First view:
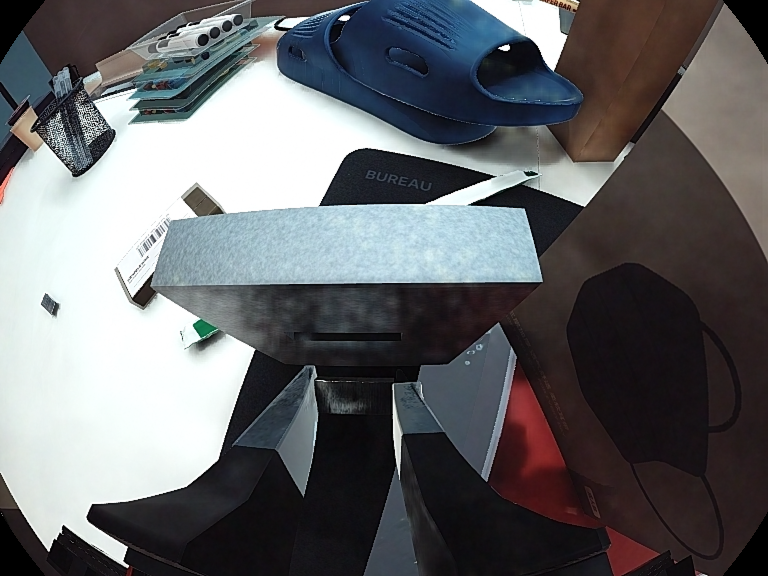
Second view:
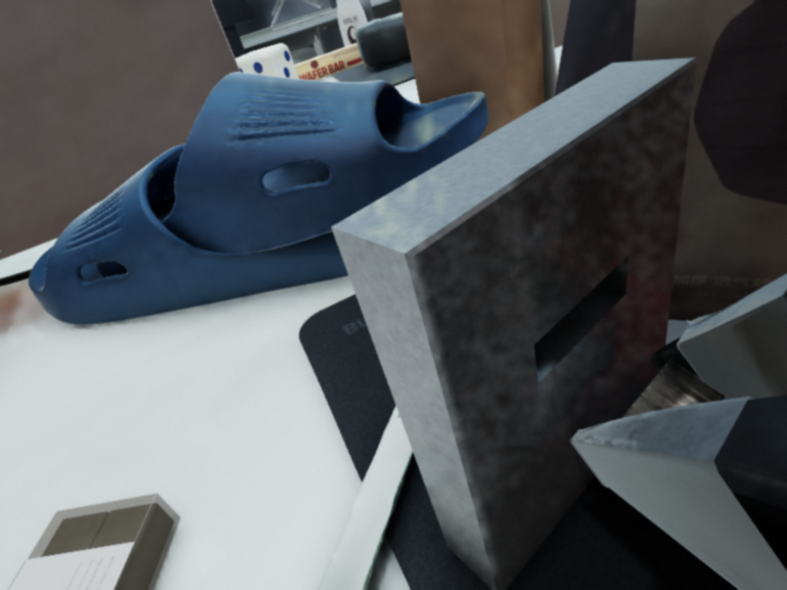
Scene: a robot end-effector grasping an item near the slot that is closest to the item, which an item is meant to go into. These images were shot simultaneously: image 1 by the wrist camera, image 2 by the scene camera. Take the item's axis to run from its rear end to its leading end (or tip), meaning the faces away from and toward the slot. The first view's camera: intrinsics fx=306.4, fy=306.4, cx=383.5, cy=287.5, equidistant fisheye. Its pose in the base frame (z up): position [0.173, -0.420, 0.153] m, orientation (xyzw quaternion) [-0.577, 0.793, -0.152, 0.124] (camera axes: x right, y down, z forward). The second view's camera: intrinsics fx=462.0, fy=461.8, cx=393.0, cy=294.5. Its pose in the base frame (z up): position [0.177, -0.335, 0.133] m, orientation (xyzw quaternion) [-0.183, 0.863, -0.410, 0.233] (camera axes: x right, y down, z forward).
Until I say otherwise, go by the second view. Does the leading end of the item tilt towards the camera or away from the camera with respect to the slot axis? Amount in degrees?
15° towards

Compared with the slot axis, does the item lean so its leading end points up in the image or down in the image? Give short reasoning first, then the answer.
Leading end at (630, 406)
10 mm back along its center line: (675, 438)
If it were straight, that would be at (680, 429)
The difference has a component of 10.8 px down in the image
At about 4.86 px/mm, that's 10.8 / 4.86 = 2.2 mm
Its rear end leans asin(2.2 / 10) = 13° that way, so its leading end points up in the image
=> up

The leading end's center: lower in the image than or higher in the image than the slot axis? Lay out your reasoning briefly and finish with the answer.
Leading end at (630, 406), slot at (585, 316)
Gap along the axis ≈ 10.2 mm
Pushed straight in, it lands at (587, 385)
Its miss has a component of 62.8 px down in the image
Scale that way ≈ 4.52 px/mm
Offset = 62.8 / 4.52 = 13.9 mm
=> lower

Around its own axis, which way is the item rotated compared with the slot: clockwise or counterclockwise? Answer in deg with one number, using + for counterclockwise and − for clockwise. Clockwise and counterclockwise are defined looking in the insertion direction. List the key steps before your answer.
Across its leading end, its midline runs from (593, 452) to (663, 365)
Matched to the slot, that would run from (593, 452) to (663, 366)
So it's rolled about 1° counterclockwise
=> 1

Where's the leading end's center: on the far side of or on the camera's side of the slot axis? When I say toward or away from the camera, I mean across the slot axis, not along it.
far side

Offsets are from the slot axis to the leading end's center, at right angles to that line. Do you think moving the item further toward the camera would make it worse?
No
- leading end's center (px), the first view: (351, 378)
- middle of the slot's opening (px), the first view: (343, 337)
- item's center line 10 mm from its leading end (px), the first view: (352, 405)
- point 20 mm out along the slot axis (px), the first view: (342, 405)
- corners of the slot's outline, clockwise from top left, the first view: (283, 331), (402, 332), (401, 340), (293, 340)
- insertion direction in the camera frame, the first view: [0.00, -0.92, 0.38]
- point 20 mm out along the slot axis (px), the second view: (689, 354)
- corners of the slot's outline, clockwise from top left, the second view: (534, 345), (627, 255), (626, 293), (538, 383)
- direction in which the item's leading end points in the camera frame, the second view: [-0.68, -0.55, 0.49]
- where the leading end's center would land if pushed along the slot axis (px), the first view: (352, 350)
